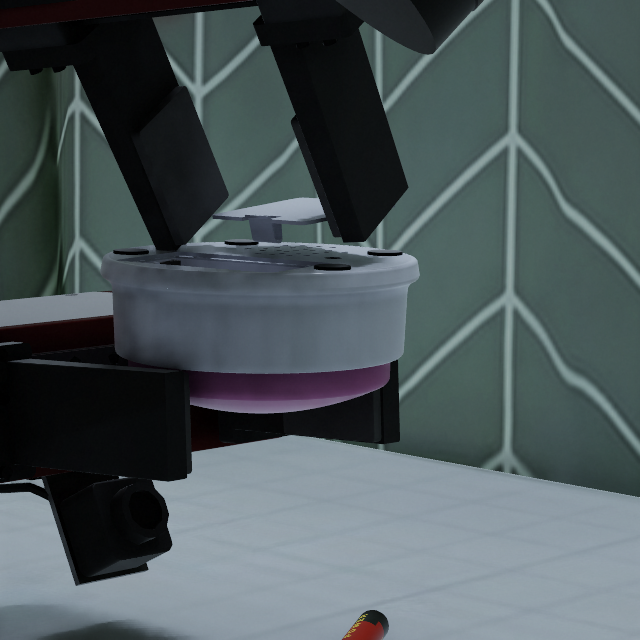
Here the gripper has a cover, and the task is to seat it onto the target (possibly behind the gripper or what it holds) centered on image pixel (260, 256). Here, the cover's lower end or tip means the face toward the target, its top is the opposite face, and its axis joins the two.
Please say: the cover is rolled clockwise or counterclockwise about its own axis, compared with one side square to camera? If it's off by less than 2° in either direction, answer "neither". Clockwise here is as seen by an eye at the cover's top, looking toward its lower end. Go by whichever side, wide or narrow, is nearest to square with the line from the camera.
counterclockwise

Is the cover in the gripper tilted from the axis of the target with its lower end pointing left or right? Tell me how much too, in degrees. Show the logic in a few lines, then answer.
Lower end at (267, 242)
10 mm back along its center line: (263, 206)
If it were straight, that would be at (268, 205)
The difference has a component of 5.3 px left
At about 3.66 px/mm, that's 5.3 / 3.66 = 1.4 mm
Its top leans asin(1.4 / 10) = 8° that way, so its lower end points right
Answer: 8° right

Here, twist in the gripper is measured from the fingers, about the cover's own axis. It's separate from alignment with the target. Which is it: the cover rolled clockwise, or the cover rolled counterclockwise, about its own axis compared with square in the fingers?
clockwise

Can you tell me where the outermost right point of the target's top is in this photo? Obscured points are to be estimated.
(418, 259)

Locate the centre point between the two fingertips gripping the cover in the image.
(280, 217)

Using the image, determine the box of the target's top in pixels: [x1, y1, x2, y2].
[103, 240, 417, 274]

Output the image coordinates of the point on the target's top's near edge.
(260, 274)

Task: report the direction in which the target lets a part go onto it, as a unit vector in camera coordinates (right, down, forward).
[-0.02, 0.99, 0.13]

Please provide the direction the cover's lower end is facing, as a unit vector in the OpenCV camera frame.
[0.12, 0.98, 0.16]

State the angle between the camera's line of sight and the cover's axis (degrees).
83

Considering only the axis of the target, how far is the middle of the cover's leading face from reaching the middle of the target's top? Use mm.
3.6 mm

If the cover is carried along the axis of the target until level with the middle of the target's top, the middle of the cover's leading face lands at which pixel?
(267, 255)

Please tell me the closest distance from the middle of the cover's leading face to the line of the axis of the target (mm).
3.7
